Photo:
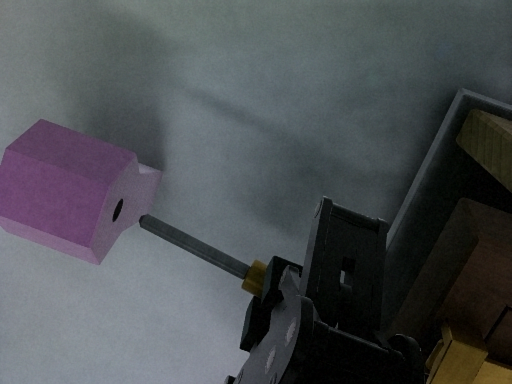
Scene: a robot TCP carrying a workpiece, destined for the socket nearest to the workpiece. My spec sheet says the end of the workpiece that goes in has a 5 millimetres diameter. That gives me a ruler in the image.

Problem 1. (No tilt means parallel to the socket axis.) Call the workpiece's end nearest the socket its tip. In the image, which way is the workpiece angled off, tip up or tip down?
Tip up
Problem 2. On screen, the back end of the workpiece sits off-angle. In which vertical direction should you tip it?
Up
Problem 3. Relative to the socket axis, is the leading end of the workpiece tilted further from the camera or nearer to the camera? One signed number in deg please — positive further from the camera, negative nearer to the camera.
2
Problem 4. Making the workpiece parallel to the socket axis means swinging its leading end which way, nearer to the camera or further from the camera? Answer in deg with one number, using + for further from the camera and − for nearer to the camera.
-2
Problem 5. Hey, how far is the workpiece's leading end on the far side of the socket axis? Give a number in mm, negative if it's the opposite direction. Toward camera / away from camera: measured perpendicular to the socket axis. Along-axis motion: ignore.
-1.8
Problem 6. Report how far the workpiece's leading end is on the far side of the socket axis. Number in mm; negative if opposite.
-1.8
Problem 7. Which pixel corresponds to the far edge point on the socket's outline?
(120, 211)
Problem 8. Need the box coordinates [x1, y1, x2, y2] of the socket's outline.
[113, 200, 122, 220]
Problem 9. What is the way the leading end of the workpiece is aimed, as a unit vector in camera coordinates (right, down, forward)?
[-0.89, -0.45, 0.06]
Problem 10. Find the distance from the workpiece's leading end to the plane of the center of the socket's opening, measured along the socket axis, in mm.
8.3 mm
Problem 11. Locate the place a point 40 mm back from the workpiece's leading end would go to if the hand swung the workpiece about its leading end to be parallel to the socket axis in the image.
(256, 260)
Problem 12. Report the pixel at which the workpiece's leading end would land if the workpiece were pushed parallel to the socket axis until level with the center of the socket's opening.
(116, 209)
